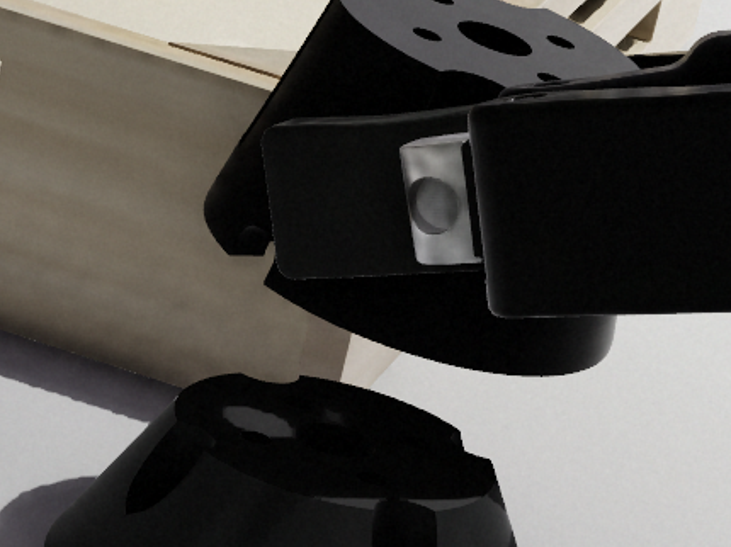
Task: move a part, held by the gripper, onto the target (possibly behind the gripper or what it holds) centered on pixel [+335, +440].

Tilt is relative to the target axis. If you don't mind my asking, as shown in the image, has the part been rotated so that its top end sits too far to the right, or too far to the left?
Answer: Its top end sits 6° too far to the right.
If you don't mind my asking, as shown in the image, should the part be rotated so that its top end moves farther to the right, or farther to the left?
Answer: Its top end should move 6° farther to the left.
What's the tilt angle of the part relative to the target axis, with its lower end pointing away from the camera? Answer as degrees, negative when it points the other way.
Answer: 2
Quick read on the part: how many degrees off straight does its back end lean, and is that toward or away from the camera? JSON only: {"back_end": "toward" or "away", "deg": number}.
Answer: {"back_end": "toward", "deg": 2}
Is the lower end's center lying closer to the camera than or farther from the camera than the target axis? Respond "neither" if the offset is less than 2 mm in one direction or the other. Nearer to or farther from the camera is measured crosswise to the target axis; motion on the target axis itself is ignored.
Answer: farther
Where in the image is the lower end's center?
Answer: [408, 270]
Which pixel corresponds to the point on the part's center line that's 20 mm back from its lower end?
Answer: [454, 147]
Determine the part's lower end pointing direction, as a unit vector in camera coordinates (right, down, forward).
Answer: [-0.32, 0.86, 0.39]
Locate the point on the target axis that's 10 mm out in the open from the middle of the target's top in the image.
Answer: [351, 376]
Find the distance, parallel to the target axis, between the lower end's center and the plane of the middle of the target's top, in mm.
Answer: 20.8 mm
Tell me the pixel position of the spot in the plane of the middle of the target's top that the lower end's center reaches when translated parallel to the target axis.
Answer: [376, 401]
